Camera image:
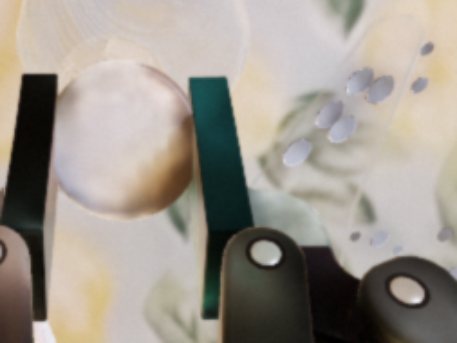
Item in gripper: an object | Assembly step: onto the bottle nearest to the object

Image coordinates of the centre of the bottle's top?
[107, 107]

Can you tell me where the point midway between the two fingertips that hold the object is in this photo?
[123, 118]

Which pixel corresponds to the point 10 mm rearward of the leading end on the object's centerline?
[123, 138]

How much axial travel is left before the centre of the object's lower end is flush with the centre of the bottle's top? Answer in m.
0.0058 m

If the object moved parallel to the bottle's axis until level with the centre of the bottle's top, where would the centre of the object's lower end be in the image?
[125, 121]

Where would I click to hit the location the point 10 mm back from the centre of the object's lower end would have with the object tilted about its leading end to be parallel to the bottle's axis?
[118, 153]

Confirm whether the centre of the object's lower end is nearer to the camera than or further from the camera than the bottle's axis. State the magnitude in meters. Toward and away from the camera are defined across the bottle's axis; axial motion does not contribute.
0.0019 m further

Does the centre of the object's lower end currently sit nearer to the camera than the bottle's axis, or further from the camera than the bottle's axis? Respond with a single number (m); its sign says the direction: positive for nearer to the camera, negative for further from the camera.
-0.0019

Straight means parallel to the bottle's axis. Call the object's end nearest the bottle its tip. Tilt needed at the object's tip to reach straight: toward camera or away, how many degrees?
Toward, 16°

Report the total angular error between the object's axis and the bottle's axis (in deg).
16
